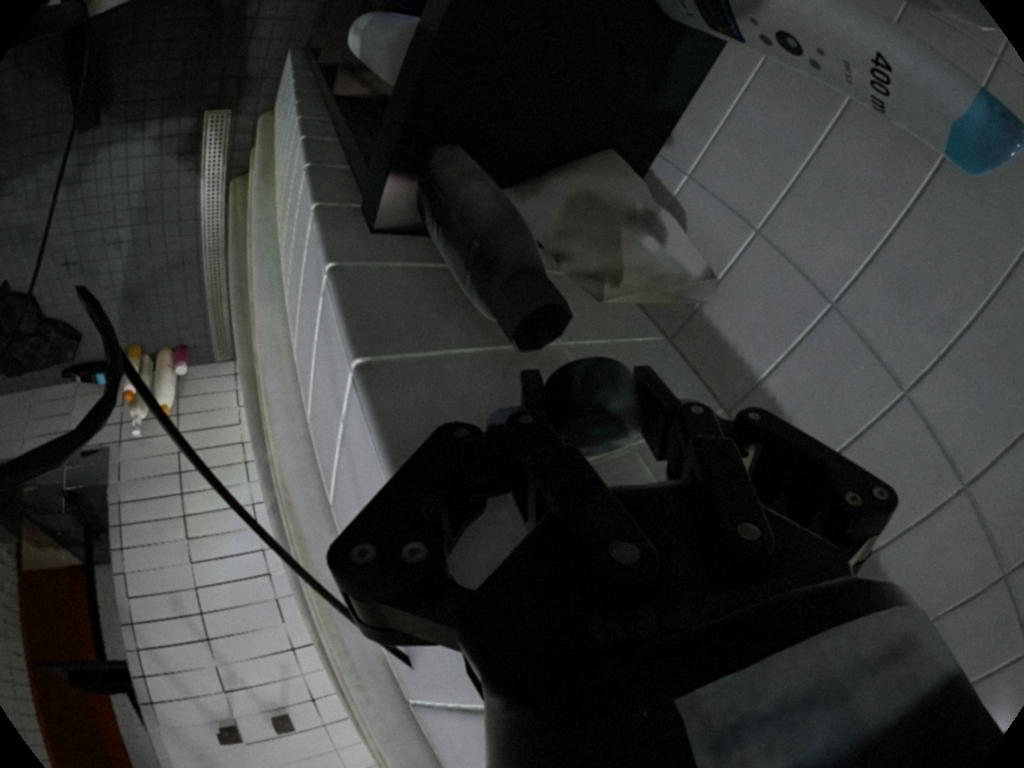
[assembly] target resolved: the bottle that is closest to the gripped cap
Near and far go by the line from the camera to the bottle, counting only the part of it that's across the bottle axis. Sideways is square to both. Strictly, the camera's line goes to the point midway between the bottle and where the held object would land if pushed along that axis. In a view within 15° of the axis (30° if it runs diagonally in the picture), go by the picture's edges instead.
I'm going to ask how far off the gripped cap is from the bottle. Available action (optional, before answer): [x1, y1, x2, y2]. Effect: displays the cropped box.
[440, 270, 680, 510]
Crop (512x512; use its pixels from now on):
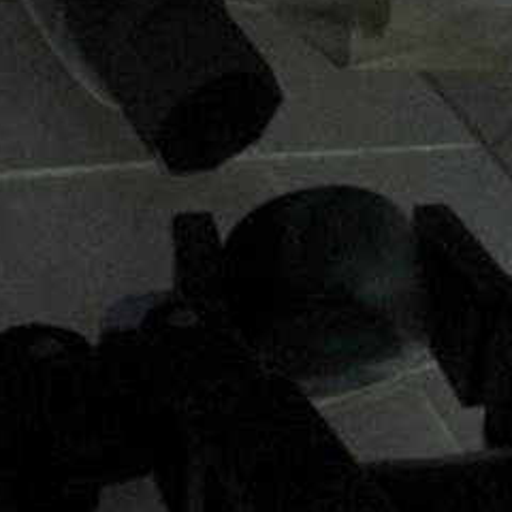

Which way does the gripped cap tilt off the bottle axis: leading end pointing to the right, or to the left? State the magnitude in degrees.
20° right

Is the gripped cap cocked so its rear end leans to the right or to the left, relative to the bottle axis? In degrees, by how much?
20° left

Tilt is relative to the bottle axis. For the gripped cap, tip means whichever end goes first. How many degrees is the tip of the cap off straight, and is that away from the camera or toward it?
14°, away from the camera

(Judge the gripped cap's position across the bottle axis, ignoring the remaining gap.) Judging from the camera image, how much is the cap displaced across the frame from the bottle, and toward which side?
2.2 mm toward the right
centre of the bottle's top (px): (218,123)
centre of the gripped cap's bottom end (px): (315,242)
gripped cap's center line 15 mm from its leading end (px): (328,312)
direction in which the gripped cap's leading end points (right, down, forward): [-0.05, -0.81, 0.58]
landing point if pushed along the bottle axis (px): (228,118)
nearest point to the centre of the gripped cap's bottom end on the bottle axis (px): (304,247)
